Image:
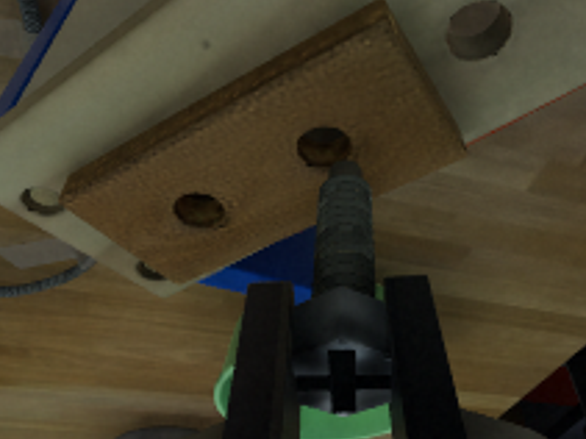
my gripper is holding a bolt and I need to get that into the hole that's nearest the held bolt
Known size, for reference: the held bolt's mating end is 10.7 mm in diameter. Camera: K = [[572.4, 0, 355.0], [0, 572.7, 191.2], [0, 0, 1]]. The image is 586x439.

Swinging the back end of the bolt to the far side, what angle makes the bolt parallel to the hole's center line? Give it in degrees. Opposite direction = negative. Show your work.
Leading end at (345, 172)
50 mm back along its center line: (343, 375)
If it were straight, that would be at (363, 394)
The difference has a component of 17.4 px to the near side
At about 3.05 px/mm, that's 17.4 / 3.05 = 5.7 mm
Its back end leans asin(5.7 / 50) = 7° that way, so its leading end points to the far side
Answer: +7

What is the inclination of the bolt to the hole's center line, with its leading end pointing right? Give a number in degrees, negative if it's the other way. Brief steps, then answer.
Leading end at (345, 172)
50 mm back along its center line: (343, 375)
If it were straight, that would be at (363, 394)
The difference has a component of 19.0 px left
At about 6.6 px/mm, that's 19.0 / 6.6 = 2.9 mm
Its back end leans asin(2.9 / 50) = 3° that way, so its leading end points right
Answer: +3

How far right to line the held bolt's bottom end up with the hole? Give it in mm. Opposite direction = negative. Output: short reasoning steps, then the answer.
Leading end at (345, 172), hole at (324, 148)
Gap along the axis ≈ 7.9 mm
Pushed straight in, it lands at (343, 148)
Its miss has a component of 18.9 px right
Scale that way ≈ 4.44 px/mm
Offset = 18.9 / 4.44 = 4.3 mm
Answer: -4.3
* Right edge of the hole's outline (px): (351, 147)
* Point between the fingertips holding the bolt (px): (341, 327)
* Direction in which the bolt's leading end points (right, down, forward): [-0.01, -0.63, 0.78]
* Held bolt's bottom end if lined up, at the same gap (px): (325, 172)
